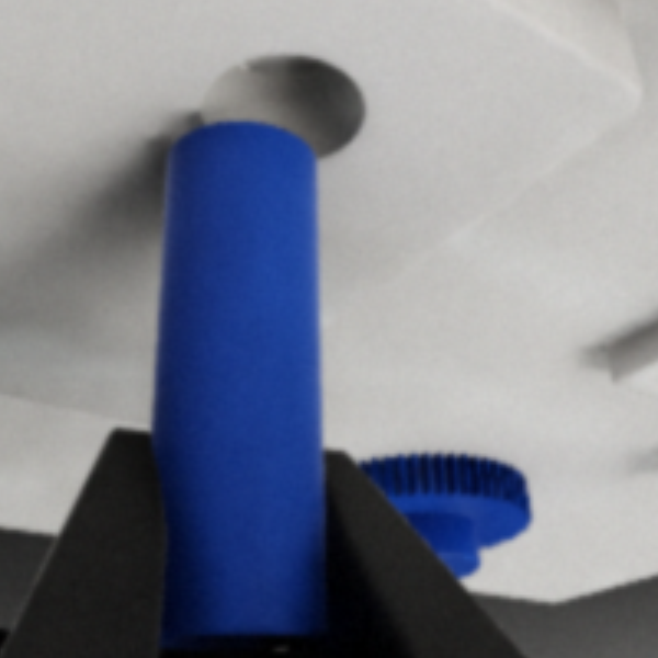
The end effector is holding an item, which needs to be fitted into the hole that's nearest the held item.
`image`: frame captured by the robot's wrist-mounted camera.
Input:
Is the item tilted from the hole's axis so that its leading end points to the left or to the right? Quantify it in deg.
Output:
1° right
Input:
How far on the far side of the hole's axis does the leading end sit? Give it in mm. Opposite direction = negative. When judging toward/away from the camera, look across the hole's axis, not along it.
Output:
5.5
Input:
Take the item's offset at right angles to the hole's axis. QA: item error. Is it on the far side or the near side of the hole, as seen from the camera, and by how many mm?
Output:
Far side, 5.5 mm
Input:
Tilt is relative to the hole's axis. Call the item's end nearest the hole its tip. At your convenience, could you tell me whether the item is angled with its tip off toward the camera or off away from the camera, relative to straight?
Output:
Toward
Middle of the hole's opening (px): (283, 115)
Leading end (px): (243, 162)
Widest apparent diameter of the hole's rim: 161 px
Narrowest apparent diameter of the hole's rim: 110 px
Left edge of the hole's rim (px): (201, 114)
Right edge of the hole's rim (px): (364, 115)
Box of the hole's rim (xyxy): [202, 55, 363, 165]
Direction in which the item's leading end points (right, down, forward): [-0.03, -0.91, 0.42]
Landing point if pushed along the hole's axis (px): (242, 149)
